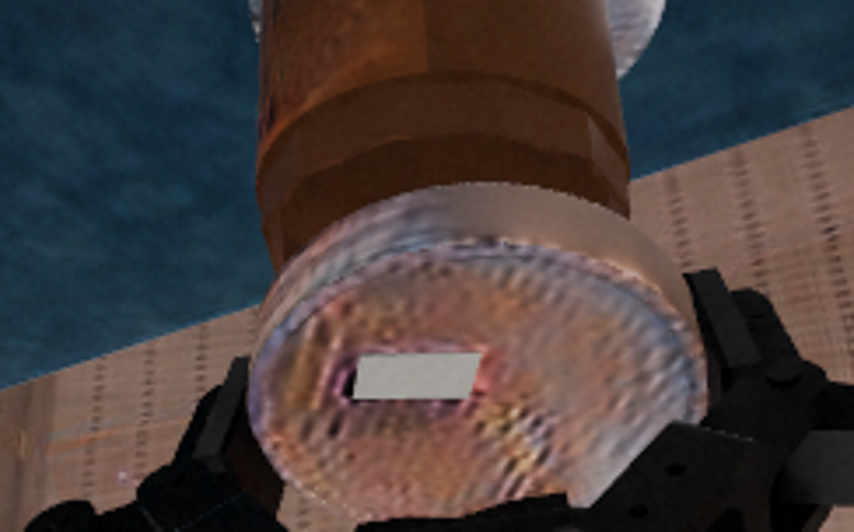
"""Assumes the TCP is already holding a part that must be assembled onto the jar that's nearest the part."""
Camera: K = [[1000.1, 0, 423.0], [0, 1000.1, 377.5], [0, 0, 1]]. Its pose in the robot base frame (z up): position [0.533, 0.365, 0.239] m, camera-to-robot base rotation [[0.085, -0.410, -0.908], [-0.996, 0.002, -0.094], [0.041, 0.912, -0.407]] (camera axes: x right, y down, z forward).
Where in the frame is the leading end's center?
[474, 359]
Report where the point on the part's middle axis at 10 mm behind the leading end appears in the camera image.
[476, 399]
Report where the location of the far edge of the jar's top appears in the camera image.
[452, 327]
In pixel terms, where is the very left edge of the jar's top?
[264, 257]
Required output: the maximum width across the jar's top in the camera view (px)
368
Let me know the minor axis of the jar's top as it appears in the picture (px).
194
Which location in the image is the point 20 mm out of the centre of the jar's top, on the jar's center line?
[450, 330]
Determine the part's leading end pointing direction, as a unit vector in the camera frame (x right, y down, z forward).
[-0.01, -0.74, 0.67]
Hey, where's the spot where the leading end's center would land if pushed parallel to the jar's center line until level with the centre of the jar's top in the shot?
[465, 227]
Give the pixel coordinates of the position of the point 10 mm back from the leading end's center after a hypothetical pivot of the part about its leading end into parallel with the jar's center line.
[477, 408]
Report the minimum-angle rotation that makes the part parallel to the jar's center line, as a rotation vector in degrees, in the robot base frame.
[3, -18, 0]
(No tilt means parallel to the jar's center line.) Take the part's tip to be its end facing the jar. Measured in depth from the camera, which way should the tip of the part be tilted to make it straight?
Toward the camera
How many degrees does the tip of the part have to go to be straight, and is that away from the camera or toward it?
18°, toward the camera
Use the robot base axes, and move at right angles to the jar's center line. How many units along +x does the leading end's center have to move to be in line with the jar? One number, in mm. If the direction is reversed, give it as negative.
-6.9
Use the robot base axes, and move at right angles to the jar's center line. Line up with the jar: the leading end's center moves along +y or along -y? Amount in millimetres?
3.3 mm +y
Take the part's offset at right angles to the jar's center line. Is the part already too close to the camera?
Yes
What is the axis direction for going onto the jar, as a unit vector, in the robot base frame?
[0.00, 0.00, -1.00]
